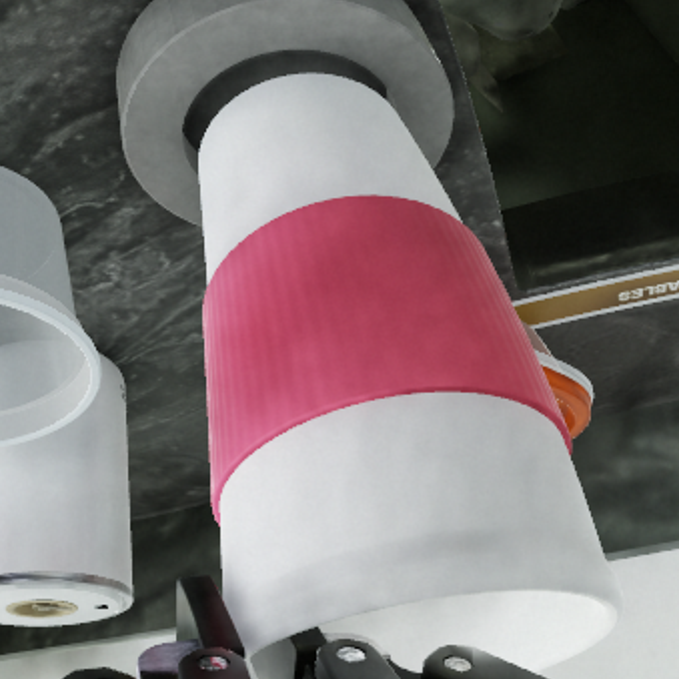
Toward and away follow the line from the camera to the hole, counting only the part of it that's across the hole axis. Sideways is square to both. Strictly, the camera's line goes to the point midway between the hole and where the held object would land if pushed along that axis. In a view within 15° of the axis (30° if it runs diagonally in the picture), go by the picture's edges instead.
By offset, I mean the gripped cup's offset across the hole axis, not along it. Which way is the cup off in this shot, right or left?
It's off to the right.
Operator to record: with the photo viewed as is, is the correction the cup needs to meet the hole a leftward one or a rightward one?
Leftward
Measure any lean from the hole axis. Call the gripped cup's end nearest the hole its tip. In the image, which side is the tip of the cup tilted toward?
Left
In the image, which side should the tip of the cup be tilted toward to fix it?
Right
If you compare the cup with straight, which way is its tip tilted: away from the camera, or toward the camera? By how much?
Away from the camera, 5 degrees
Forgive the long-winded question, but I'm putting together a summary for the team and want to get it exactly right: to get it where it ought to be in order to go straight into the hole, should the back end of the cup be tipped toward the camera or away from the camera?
Away
